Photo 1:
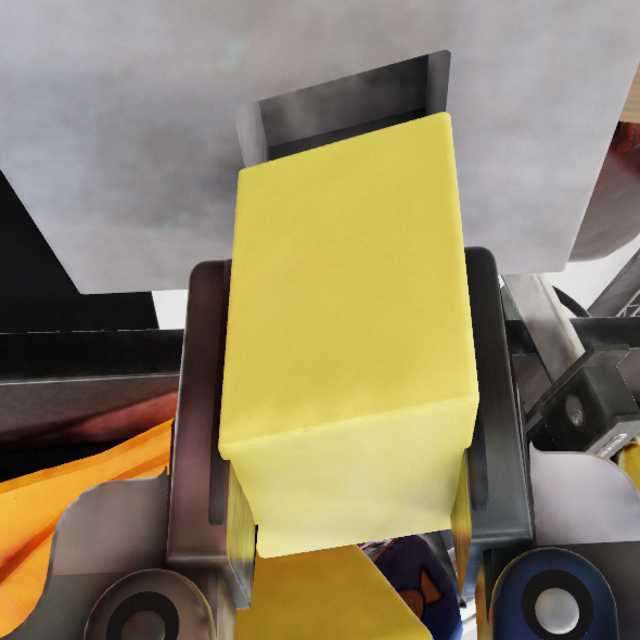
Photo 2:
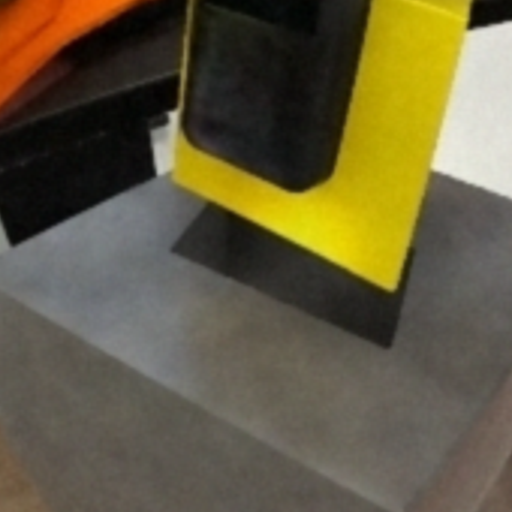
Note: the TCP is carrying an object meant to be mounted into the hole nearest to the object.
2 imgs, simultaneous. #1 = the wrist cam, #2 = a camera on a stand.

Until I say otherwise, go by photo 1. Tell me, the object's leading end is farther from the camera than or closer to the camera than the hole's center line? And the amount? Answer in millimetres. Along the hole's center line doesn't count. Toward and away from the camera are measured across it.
0 mm
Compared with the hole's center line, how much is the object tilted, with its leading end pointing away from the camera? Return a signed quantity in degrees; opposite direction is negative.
5
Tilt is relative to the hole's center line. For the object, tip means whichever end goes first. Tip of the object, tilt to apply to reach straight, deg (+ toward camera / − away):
5°
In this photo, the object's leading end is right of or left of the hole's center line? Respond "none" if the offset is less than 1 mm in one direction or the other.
none
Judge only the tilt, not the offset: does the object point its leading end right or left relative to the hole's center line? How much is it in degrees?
0°
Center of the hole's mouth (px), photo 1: [343, 168]
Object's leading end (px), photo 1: [346, 231]
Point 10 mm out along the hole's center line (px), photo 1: [345, 227]
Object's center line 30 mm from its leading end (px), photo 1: [352, 430]
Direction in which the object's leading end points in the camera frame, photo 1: [-0.05, -0.81, 0.58]
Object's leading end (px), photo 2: [298, 190]
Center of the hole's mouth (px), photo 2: [296, 248]
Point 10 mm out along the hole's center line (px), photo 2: [301, 194]
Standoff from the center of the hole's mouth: 10 mm
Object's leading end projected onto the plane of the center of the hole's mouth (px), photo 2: [293, 248]
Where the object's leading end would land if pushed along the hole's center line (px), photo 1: [344, 170]
